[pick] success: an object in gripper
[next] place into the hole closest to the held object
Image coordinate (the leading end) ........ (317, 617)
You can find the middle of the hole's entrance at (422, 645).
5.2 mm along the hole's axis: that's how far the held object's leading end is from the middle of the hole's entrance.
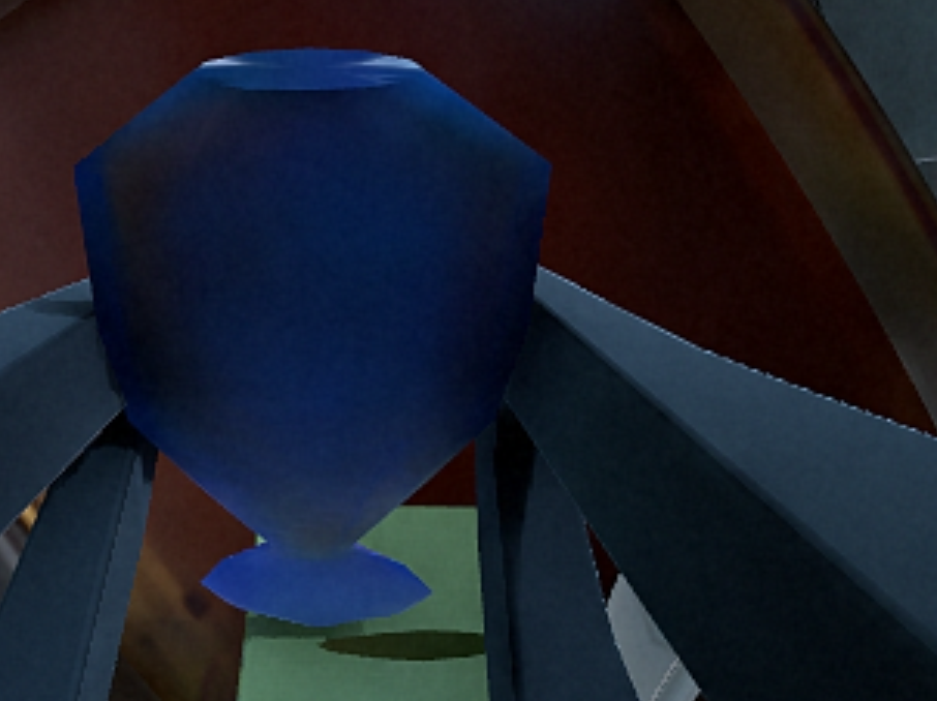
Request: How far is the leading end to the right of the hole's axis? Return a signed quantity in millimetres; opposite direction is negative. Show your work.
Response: Leading end at (317, 617), hole at (422, 645)
Gap along the axis ≈ 5.2 mm
Pushed straight in, it lands at (318, 628)
Its miss has a component of 105.3 px to the left
Scale that way ≈ 5.97 px/mm
Offset = 105.3 / 5.97 = 17.6 mm
Final answer: -17.6
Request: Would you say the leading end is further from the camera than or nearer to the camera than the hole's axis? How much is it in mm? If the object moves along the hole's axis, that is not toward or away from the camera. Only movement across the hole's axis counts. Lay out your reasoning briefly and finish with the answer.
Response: Leading end at (317, 617), hole at (422, 645)
Gap along the axis ≈ 5.2 mm
Pushed straight in, it lands at (318, 628)
Its miss has a component of 11.9 px further from the camera
Scale that way ≈ 5.37 px/mm
Offset = 11.9 / 5.37 = 2.2 mm
Final answer: 2.2 mm further
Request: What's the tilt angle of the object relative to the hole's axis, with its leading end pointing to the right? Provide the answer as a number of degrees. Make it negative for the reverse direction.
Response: -2
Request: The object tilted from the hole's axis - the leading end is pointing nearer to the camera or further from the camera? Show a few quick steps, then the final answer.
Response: If it were straight, the object would be seen about 21° from end-on
It's seen about 11° from end-on
Its rear end leans 21 - 11 = 10° nearer to the camera, so its leading end points further from the camera
Final answer: further
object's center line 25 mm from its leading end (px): (317, 583)
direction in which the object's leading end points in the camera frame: [-0.03, 0.66, 0.76]
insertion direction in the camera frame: [0.00, 0.77, 0.64]
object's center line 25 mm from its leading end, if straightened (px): (312, 556)
